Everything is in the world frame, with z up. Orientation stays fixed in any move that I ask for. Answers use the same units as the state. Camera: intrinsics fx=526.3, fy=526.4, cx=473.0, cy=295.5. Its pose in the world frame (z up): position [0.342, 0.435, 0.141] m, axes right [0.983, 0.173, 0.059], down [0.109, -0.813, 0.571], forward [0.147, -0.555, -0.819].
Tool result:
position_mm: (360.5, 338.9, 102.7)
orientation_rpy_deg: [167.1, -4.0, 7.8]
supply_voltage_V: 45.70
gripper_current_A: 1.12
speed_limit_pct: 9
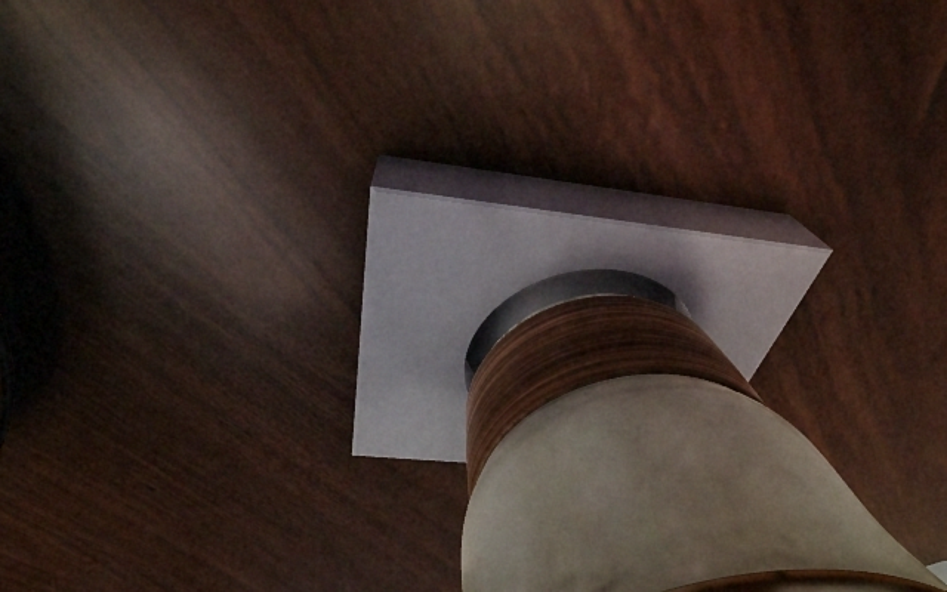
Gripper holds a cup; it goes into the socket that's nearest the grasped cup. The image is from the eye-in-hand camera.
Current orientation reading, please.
[167.1, -4.0, 7.8]
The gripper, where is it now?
(360.5, 338.9, 102.7)
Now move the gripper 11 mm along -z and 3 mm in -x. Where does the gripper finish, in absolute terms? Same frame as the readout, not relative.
(357.5, 338.9, 91.7)
